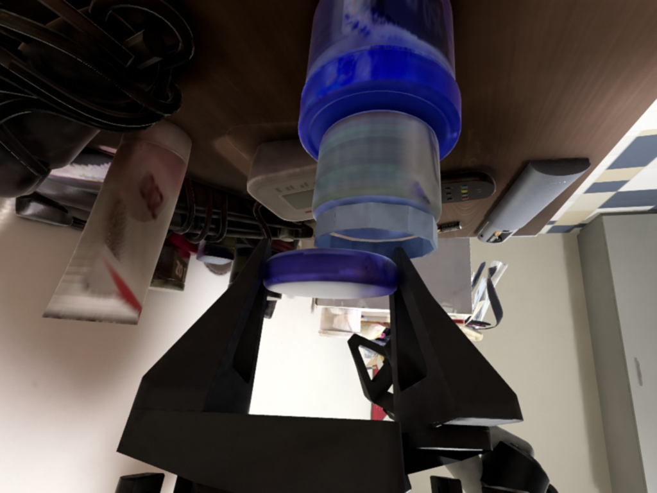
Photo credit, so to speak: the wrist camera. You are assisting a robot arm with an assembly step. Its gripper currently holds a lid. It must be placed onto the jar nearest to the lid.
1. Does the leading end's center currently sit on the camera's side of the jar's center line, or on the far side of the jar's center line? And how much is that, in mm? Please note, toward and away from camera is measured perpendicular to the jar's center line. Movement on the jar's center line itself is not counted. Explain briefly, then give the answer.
Leading end at [332, 263], jar at [373, 247]
Gap along the axis ≈ 6.6 mm
Pushed straight on, it lands at [333, 249]
Its miss has a component of 4.2 px away from the camera
Scale that way ≈ 0.57 px/mm
Offset = 4.2 / 0.57 = 7.4 mm
Answer: Far side, 7.4 mm
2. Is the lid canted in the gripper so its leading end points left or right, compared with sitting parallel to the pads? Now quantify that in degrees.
0°
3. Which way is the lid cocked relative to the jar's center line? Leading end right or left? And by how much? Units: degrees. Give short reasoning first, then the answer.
Leading end at [332, 263]
10 mm back along its center line: [331, 284]
If it were straight, that would be at [330, 284]
The difference has a component of 0.8 px right
At about 2.2 px/mm, that's 0.8 / 2.2 = 0.4 mm
Its back end leans asin(0.4 / 10) = 2° that way, so its leading end points left
Answer: Left, 2°
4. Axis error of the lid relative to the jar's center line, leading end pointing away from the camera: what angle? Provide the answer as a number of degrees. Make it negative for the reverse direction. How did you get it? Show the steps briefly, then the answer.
If it were straight, the lid would be seen about 78° from end-on
It's seen about 77° from end-on
Its back end leans 78 - 77 = 1° towards the camera, so its leading end points away from the camera
Answer: 1
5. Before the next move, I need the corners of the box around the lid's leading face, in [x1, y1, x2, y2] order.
[269, 245, 396, 275]
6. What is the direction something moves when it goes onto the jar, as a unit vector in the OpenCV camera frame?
[0.08, -0.96, 0.26]
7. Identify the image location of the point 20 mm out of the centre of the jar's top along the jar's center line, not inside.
[371, 293]
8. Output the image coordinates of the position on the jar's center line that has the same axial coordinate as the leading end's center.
[372, 262]
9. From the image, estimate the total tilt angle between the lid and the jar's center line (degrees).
2°
